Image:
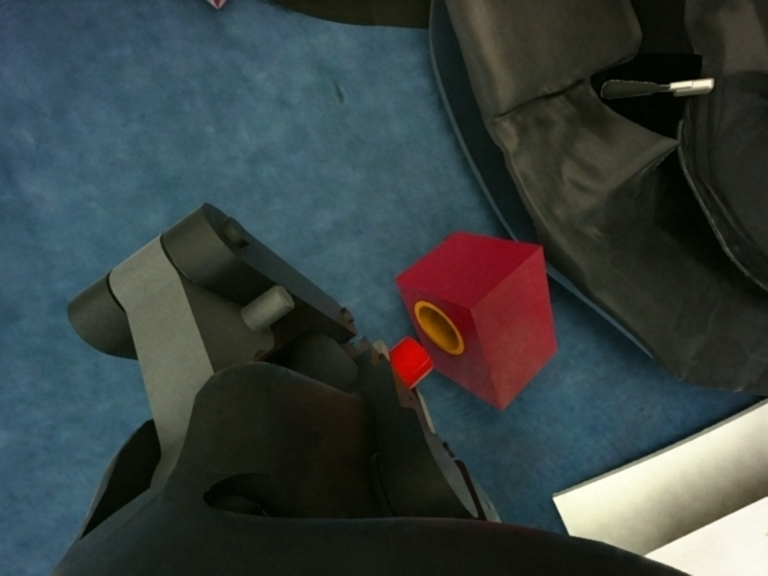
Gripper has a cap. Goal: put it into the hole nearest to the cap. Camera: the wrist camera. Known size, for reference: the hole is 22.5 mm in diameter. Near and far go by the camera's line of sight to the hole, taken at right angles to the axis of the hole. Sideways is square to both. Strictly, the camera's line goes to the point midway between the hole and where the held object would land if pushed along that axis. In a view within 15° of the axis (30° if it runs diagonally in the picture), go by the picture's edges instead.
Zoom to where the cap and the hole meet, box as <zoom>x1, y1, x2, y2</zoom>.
<zoom>370, 280, 480, 390</zoom>
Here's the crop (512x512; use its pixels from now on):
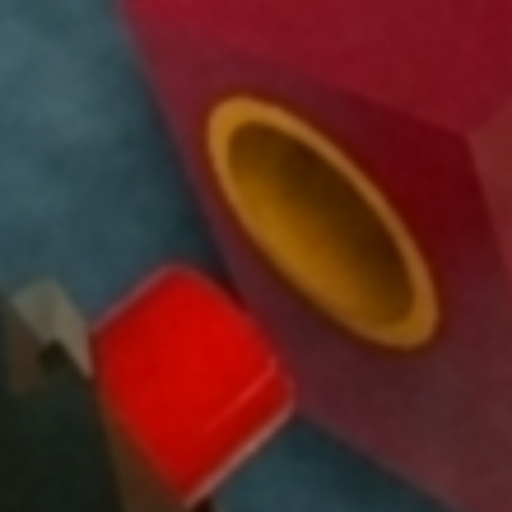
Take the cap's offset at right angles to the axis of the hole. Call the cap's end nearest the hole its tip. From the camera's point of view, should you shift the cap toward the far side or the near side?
The near side
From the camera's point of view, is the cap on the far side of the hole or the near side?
The far side
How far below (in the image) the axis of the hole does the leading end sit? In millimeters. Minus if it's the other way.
2.4
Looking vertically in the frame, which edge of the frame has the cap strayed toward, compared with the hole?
The bottom edge
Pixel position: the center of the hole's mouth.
[316, 224]
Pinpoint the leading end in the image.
[228, 338]
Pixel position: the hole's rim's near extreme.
[357, 187]
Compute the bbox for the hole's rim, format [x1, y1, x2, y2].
[227, 121, 414, 325]
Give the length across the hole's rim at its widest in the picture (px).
257
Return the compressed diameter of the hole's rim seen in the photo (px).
102
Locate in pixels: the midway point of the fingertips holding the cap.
[50, 497]
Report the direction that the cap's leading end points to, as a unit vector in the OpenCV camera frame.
[0.75, -0.57, 0.34]
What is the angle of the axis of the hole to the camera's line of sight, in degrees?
66.2
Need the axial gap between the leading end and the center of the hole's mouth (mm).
9.7
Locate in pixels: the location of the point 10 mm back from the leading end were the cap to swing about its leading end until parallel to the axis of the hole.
[149, 407]
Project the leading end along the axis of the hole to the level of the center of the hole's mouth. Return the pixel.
[300, 274]
